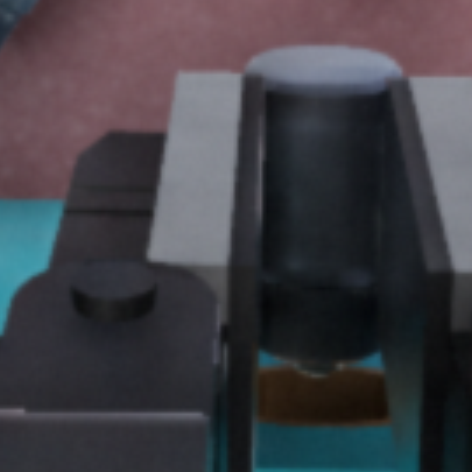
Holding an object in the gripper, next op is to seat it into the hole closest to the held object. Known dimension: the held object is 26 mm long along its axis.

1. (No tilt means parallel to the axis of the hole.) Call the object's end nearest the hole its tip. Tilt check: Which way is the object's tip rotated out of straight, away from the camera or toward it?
The tip is rotated 9.1° away from the camera.
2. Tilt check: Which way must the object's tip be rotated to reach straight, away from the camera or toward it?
The tip must be rotated 9.1° toward the camera.
